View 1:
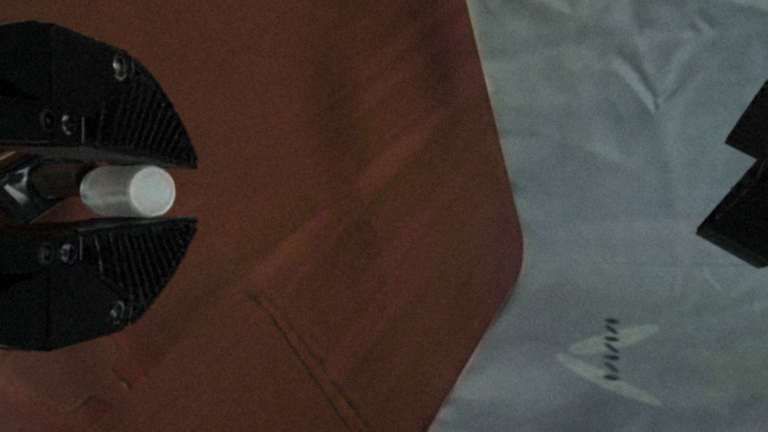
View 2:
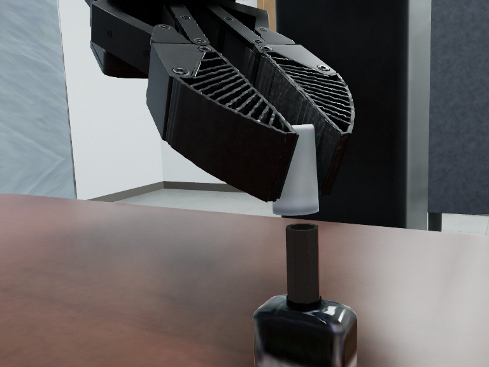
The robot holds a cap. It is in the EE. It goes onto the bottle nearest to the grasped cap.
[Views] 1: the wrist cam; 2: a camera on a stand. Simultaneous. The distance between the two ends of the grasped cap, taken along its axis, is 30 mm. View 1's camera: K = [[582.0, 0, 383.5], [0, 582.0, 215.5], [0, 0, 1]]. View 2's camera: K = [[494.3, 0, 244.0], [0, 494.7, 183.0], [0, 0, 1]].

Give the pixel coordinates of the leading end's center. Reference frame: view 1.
(105, 191)
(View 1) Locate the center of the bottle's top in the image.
(88, 179)
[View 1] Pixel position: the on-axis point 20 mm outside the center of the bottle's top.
(120, 178)
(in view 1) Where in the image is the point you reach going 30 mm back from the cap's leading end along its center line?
(153, 191)
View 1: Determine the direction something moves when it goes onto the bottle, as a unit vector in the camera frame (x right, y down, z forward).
[-0.81, -0.02, 0.59]
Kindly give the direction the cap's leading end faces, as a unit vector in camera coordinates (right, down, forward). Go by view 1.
[-0.78, -0.03, 0.63]
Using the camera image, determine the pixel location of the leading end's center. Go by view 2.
(295, 211)
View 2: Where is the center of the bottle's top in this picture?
(302, 226)
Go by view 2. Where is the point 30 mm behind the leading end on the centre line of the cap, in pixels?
(291, 125)
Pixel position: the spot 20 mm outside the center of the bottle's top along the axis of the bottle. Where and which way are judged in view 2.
(300, 171)
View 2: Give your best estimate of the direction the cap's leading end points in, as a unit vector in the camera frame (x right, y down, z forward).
[0.07, 0.99, 0.11]
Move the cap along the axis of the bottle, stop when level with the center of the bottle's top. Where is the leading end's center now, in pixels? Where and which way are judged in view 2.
(296, 229)
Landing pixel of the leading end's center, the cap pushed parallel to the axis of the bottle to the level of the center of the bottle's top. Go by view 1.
(95, 191)
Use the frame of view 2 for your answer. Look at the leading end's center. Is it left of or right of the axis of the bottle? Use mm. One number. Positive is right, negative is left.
-2.1
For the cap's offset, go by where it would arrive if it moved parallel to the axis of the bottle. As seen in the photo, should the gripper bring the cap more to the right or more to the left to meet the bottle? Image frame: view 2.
It should bring it more to the right.
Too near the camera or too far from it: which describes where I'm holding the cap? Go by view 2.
Too near the camera.
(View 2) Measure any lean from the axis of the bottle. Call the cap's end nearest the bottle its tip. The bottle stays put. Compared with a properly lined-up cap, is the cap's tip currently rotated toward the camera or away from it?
The tip is rotated 2° toward the camera.
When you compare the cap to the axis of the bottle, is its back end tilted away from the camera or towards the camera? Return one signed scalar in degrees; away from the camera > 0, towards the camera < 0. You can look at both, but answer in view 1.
-3
